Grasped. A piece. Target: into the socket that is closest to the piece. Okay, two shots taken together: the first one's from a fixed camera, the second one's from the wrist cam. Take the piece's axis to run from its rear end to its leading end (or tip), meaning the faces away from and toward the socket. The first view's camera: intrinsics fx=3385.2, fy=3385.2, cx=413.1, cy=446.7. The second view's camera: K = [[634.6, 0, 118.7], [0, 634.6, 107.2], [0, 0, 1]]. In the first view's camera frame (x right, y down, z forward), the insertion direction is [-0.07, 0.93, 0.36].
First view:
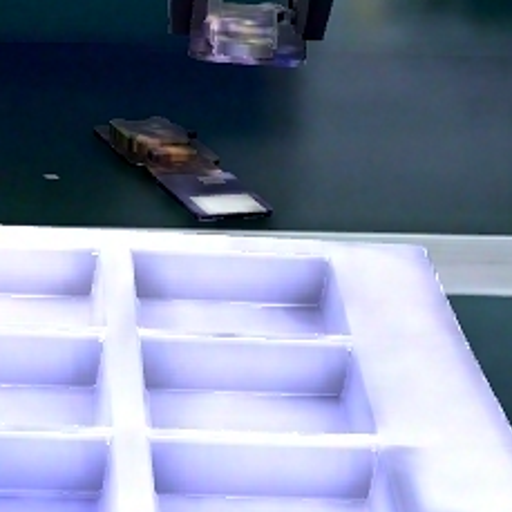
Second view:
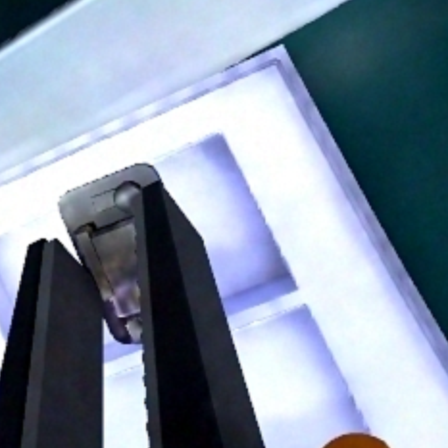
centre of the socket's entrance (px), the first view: (237, 289)
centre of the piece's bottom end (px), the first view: (247, 38)
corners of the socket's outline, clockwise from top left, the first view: (129, 247), (330, 254), (350, 334), (137, 327)
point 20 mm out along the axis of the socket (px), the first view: (241, 206)
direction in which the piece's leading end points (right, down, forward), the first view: [-0.09, 0.92, 0.39]
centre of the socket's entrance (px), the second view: (191, 237)
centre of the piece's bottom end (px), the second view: (134, 253)
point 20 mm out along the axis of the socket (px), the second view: (182, 255)
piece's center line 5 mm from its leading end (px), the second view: (130, 260)
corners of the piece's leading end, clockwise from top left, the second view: (54, 195), (151, 157), (218, 314), (117, 346)
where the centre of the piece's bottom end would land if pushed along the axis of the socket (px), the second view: (174, 201)
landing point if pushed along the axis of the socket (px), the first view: (233, 272)
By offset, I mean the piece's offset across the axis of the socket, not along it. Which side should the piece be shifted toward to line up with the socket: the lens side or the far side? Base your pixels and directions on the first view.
the lens side
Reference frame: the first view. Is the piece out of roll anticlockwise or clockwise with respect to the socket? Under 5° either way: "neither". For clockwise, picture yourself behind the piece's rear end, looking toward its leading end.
neither
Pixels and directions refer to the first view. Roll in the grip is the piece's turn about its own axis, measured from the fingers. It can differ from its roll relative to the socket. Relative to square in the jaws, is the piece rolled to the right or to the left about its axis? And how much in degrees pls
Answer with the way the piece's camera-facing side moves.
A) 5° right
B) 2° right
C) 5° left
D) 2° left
C
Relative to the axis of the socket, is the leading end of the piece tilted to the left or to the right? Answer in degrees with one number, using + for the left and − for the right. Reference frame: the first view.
1
